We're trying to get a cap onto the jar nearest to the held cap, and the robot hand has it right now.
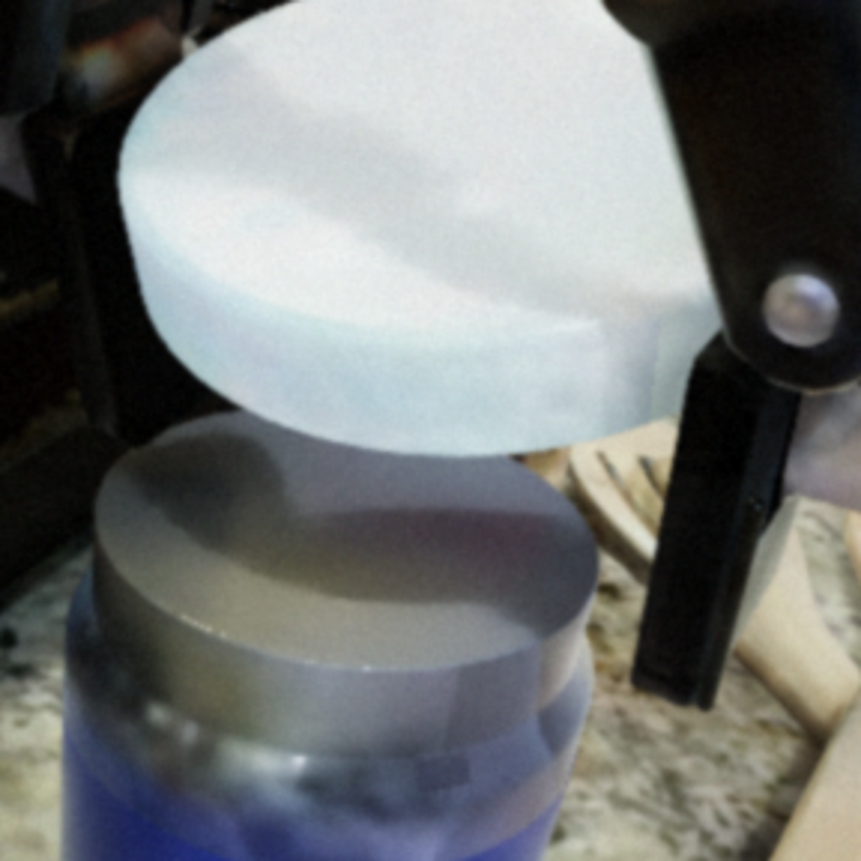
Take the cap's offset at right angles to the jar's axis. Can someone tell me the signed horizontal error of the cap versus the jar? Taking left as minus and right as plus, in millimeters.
+8.0 mm
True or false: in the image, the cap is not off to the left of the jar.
True
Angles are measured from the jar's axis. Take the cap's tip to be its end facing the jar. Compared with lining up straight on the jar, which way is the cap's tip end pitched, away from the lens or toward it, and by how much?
Away from the lens, 18°
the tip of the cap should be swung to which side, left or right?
left
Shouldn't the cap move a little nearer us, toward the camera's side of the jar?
No
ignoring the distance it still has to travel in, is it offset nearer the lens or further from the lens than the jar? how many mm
nearer the lens, 2.3 mm
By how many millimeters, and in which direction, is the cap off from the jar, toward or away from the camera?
2.3 mm toward the camera
